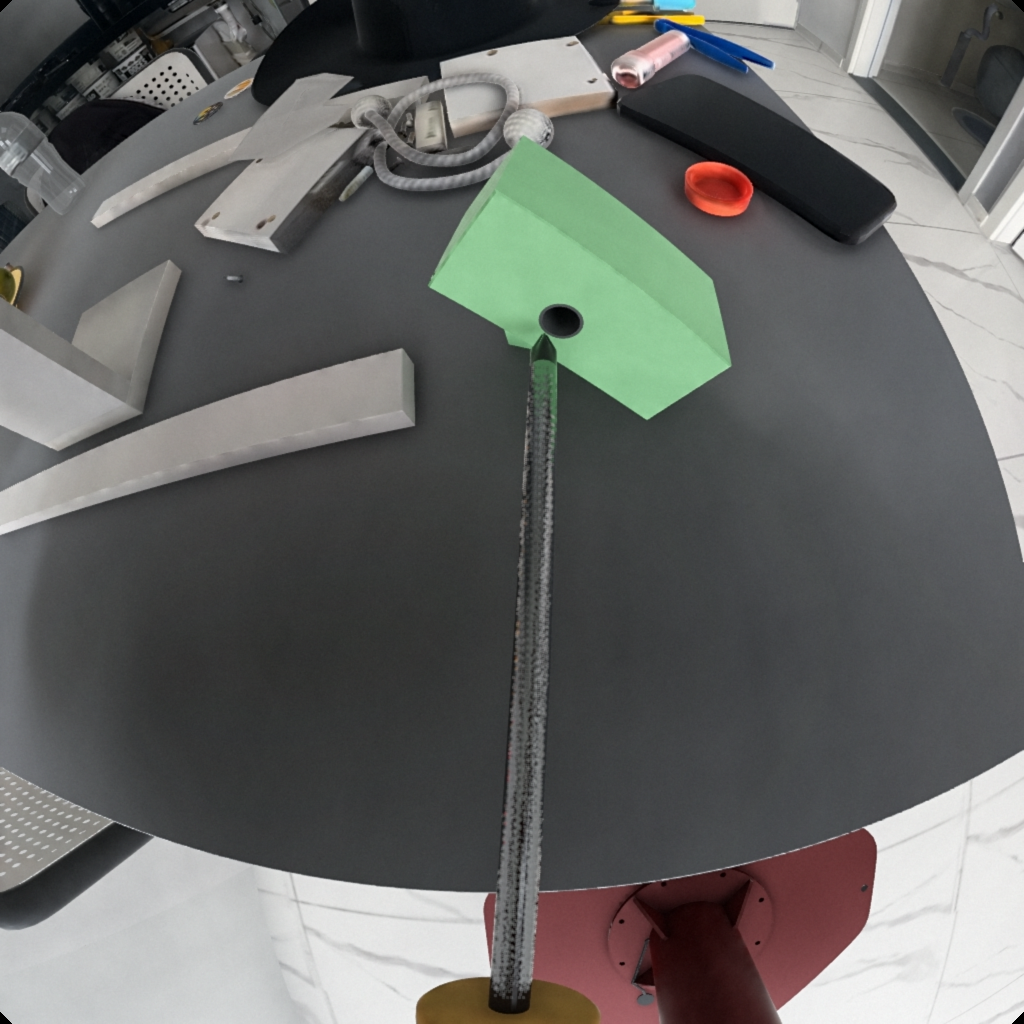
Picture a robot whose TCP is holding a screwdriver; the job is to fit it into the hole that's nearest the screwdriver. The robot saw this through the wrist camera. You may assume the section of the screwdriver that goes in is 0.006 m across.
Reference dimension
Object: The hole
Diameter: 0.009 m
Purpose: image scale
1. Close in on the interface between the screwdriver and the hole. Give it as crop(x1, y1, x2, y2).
crop(450, 270, 600, 420)
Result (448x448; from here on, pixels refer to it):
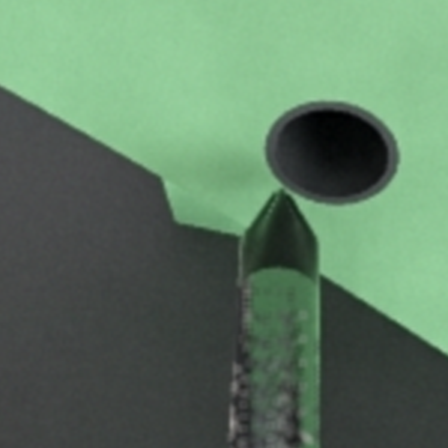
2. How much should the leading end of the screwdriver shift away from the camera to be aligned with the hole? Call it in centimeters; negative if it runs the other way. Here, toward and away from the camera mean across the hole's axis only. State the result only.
-0.28
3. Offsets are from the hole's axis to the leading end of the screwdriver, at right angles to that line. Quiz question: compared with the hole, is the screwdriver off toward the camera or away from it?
Away from it
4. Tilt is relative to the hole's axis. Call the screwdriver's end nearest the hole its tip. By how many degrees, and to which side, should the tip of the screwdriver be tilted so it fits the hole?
5.3° to the right
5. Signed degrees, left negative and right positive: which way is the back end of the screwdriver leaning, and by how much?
+5.3°
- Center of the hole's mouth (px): (331, 154)
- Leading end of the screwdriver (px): (281, 194)
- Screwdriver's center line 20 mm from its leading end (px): (275, 376)
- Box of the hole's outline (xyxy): [275, 108, 388, 197]
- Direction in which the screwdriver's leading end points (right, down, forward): [0.06, -0.86, 0.50]
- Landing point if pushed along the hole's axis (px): (285, 173)
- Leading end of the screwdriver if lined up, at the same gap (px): (328, 175)
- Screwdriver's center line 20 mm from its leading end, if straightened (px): (248, 375)
